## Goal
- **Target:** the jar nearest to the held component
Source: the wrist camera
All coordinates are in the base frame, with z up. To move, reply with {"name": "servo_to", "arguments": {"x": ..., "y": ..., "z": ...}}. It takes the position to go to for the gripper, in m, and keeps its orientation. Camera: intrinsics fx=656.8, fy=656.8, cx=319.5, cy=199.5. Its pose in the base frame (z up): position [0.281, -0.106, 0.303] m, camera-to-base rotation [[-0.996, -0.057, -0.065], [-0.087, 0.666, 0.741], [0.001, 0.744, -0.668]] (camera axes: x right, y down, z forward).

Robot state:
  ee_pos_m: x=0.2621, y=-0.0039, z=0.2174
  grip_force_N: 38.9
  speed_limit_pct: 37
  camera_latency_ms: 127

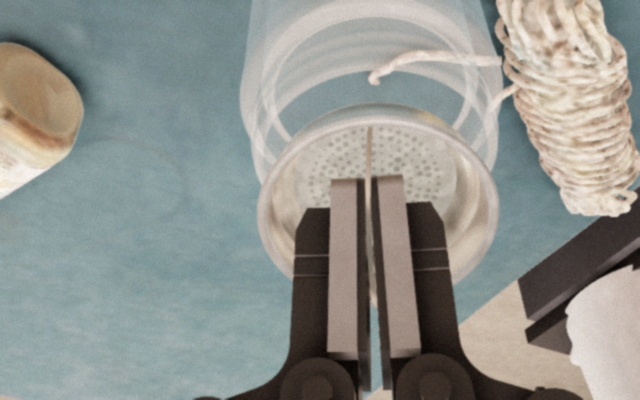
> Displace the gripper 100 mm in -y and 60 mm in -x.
{"name": "servo_to", "arguments": {"x": 0.2021, "y": -0.1039, "z": 0.2174}}
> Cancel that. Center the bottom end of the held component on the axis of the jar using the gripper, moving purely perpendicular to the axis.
{"name": "servo_to", "arguments": {"x": 0.2618, "y": -0.0045, "z": 0.2174}}
